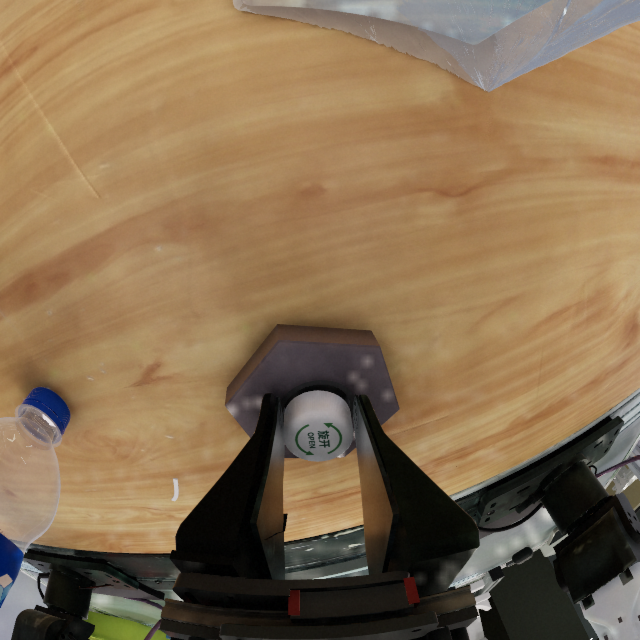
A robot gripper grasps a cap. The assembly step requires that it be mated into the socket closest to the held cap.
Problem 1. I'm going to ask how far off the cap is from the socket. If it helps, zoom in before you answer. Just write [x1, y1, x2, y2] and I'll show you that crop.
[260, 330, 410, 480]
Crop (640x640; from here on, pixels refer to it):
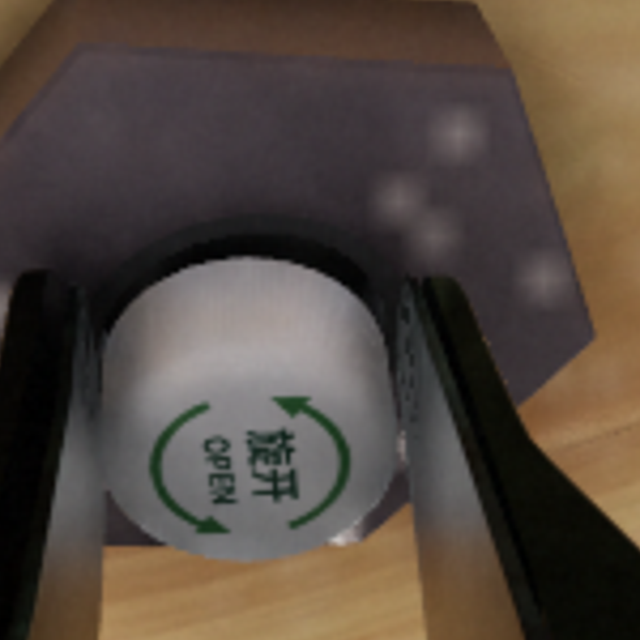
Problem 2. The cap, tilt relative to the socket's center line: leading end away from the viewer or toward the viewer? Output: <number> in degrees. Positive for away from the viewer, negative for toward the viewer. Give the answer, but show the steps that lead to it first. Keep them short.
Leading end at (245, 372)
10 mm back along its center line: (248, 434)
If it were straight, that would be at (259, 440)
The difference has a component of 7.8 px toward the viewer
At about 6.4 px/mm, that's 7.8 / 6.4 = 1.2 mm
Its rear end leans asin(1.2 / 10) = 7° that way, so its leading end points away from the viewer
Answer: 7
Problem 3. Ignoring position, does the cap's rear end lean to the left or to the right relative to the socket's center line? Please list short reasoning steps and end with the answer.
Leading end at (245, 372)
10 mm back along its center line: (248, 434)
If it were straight, that would be at (259, 440)
The difference has a component of 9.1 px to the left
At about 9.87 px/mm, that's 9.1 / 9.87 = 0.9 mm
Its rear end leans asin(0.9 / 10) = 5° that way, so its leading end points to the right
Answer: Left
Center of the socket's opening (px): (244, 343)
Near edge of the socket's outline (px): (222, 237)
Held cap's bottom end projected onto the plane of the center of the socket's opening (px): (239, 342)
